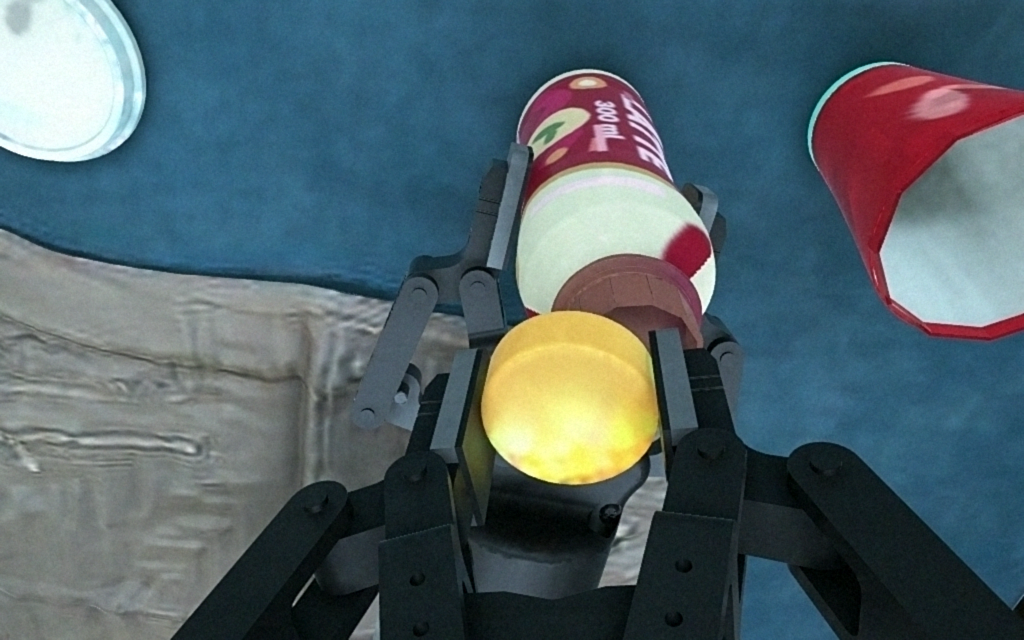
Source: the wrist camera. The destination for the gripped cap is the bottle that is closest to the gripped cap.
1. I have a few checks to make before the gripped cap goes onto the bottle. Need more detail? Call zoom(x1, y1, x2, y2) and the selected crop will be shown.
zoom(290, 100, 750, 560)
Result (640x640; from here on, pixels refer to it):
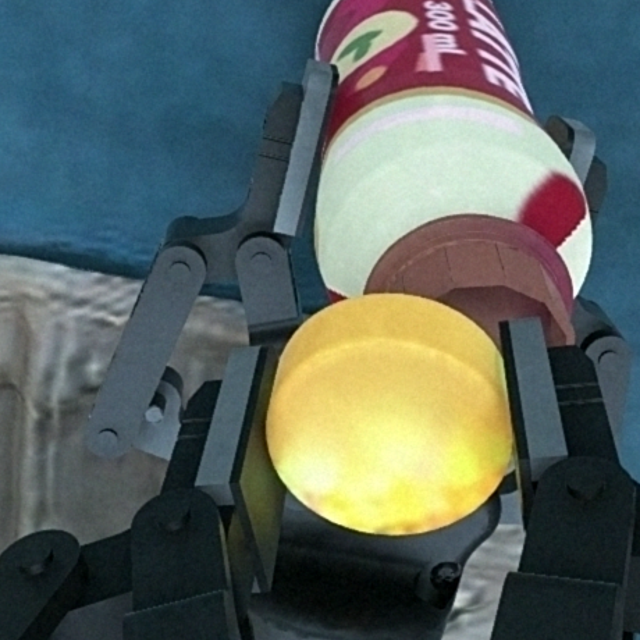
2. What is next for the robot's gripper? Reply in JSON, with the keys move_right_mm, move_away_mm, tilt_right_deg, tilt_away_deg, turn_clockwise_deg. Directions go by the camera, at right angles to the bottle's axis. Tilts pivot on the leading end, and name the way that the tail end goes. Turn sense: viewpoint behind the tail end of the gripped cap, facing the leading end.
{"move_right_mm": 14.7, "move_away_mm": 0.5, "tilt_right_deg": 4, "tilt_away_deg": 2, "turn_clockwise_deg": 0}
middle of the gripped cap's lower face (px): (393, 384)
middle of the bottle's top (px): (478, 362)
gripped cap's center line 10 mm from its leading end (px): (391, 420)
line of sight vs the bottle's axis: 36°
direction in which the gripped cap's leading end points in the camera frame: [0.09, -0.52, 0.85]
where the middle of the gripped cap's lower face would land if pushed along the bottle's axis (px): (392, 371)
